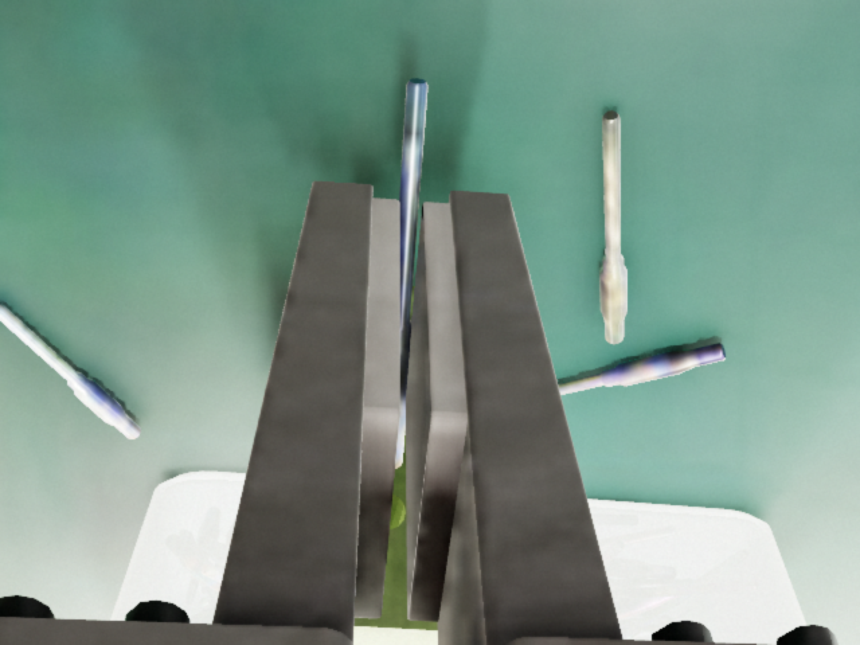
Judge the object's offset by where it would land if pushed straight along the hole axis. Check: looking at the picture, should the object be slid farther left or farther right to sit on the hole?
Farther right

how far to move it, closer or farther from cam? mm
closer, 1.8 mm

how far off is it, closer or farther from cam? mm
farther, 1.8 mm

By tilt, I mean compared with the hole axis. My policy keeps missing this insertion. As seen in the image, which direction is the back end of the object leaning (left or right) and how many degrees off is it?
Left, 7 degrees

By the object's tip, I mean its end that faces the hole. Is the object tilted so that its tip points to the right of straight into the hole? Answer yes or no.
yes

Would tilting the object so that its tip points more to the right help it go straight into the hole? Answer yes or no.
no

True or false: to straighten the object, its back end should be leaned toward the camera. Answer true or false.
true

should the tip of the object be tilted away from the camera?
yes

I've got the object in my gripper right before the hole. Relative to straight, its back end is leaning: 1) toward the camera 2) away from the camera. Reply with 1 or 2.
2
